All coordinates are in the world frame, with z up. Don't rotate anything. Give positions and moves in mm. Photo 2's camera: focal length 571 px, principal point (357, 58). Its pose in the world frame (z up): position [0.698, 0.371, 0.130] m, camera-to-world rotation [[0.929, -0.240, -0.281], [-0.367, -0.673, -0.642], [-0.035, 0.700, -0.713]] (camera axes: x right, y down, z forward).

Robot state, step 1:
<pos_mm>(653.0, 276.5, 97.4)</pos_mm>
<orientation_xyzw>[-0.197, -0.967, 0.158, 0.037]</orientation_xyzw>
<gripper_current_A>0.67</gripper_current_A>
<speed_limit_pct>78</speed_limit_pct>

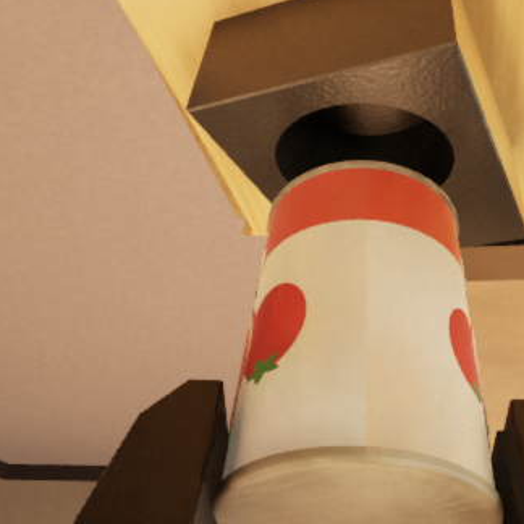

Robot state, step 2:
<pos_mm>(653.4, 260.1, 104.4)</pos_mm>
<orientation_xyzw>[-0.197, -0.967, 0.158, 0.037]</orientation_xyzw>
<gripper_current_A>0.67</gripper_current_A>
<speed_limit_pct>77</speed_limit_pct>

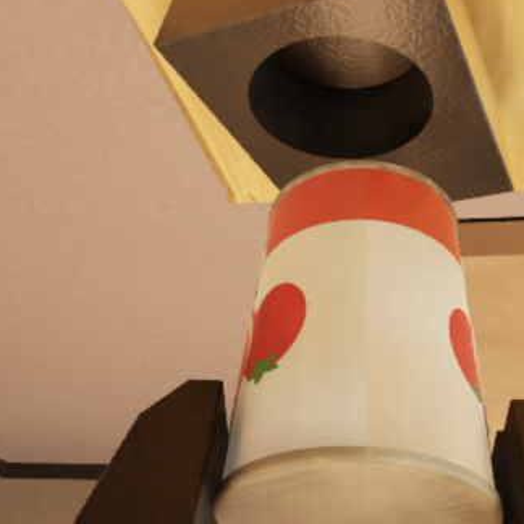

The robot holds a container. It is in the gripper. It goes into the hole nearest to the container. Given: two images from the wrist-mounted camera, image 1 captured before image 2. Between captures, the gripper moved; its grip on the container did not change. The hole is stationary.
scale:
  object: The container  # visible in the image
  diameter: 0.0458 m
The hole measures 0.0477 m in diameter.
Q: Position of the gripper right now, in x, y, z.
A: (653.4, 260.1, 104.4)
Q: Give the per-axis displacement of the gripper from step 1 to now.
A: (0.4, -16.4, 7.0)
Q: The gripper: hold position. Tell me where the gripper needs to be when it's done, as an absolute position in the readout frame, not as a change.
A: (653.4, 260.1, 104.4)
